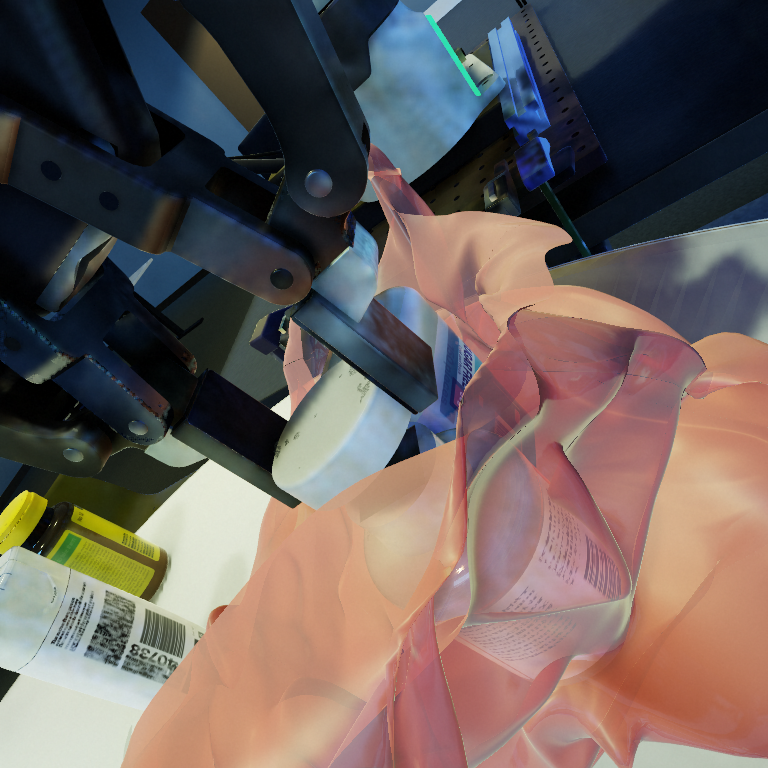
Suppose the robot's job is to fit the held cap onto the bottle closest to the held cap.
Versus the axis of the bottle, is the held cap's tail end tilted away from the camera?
yes
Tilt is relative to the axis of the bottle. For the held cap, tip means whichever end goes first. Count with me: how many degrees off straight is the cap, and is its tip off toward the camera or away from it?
7 degrees, toward the camera.
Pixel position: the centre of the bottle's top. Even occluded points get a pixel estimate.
(388, 471)
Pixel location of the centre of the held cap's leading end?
(356, 439)
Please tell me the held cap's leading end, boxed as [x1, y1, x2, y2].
[305, 374, 413, 511]
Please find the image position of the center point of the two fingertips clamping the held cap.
(365, 433)
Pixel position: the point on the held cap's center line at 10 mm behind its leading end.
(326, 417)
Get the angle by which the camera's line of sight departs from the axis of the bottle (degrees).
53°
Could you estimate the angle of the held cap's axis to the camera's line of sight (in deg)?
64°
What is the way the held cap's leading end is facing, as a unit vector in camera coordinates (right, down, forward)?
[0.71, 0.57, 0.41]
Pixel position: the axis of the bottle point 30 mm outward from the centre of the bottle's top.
(306, 409)
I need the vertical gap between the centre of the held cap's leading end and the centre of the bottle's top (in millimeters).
13.7 mm
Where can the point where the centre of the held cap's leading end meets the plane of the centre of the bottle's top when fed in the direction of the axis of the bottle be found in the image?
(391, 466)
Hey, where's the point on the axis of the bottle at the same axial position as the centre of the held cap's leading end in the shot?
(353, 445)
